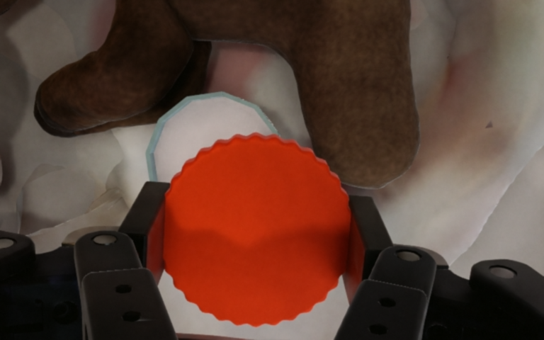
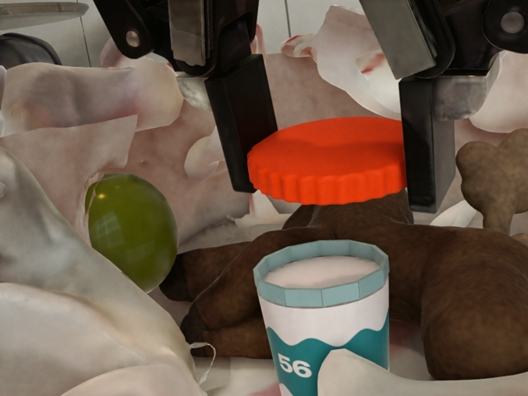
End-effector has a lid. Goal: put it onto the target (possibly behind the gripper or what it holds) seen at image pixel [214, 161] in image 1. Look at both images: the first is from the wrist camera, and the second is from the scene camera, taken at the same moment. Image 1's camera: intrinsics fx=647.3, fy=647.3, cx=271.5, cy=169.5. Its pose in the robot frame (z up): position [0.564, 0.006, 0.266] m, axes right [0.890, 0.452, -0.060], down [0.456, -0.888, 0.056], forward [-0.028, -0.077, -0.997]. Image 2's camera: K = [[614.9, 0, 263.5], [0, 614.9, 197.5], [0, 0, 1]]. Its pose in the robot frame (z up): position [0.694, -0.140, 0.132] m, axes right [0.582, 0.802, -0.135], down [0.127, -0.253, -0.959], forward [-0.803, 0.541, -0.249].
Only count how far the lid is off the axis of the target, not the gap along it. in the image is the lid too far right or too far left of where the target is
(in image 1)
too far right

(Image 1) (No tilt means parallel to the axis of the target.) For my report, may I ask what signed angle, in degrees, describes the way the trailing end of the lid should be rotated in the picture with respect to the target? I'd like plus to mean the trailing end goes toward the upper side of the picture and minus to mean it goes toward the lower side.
+8°

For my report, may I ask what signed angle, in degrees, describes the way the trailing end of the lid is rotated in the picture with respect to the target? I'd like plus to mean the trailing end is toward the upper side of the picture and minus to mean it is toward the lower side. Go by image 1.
-8°

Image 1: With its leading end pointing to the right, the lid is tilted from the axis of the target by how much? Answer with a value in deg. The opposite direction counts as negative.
-4

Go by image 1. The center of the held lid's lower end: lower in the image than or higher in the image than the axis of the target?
Lower

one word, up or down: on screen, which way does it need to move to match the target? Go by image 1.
up

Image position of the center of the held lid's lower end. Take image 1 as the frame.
(256,226)

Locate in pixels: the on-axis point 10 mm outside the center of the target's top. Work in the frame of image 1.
(209,163)

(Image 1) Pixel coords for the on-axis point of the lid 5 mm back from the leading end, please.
(255,232)

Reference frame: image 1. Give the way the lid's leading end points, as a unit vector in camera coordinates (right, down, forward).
[-0.01, -0.19, 0.98]

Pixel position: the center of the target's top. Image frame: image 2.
(319,262)

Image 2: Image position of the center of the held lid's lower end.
(338,168)

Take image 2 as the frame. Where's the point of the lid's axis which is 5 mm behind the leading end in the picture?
(337,152)

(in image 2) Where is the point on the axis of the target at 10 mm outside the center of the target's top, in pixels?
(316,234)

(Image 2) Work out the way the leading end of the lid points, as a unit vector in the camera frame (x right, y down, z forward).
[0.13, 0.91, 0.40]

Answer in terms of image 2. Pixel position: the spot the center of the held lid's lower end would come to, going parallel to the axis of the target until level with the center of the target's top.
(350,284)

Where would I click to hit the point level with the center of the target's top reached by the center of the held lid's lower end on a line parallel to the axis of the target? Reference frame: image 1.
(265,210)

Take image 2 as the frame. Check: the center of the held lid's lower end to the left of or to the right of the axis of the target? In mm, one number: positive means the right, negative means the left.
9.2

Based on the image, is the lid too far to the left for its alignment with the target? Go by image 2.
No
